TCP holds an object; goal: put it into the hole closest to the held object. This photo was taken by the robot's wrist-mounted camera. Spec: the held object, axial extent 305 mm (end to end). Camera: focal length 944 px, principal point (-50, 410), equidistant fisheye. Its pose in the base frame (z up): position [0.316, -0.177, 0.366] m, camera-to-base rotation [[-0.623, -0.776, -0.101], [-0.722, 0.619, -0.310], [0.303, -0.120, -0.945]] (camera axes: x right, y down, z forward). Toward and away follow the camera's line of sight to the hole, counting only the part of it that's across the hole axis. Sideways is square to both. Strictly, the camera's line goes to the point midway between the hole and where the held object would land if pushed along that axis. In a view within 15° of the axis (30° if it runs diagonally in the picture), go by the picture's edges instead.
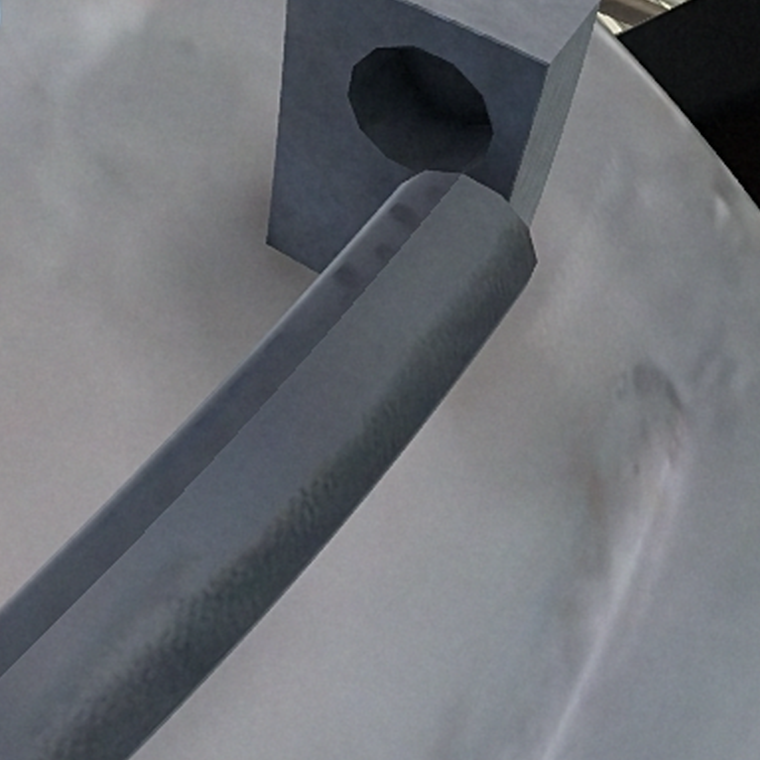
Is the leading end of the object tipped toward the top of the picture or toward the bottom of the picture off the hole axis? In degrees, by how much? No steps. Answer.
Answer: 1° up

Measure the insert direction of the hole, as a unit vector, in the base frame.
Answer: [0.00, -1.00, 0.00]

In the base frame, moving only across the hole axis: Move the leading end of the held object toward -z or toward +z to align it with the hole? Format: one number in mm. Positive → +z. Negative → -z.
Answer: -7

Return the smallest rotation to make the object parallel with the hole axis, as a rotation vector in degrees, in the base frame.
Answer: [5, 0, -3]

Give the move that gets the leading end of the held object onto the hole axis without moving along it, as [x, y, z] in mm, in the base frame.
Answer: [26.5, 0.0, -7.0]

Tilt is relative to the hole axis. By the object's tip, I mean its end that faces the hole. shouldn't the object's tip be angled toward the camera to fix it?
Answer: no
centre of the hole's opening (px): (418, 112)
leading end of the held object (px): (465, 233)
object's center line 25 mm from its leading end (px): (414, 298)
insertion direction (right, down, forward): [0.72, -0.62, 0.31]
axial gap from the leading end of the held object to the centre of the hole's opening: 19 mm
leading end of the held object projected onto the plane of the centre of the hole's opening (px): (496, 193)
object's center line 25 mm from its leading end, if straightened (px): (417, 292)
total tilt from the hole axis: 5°
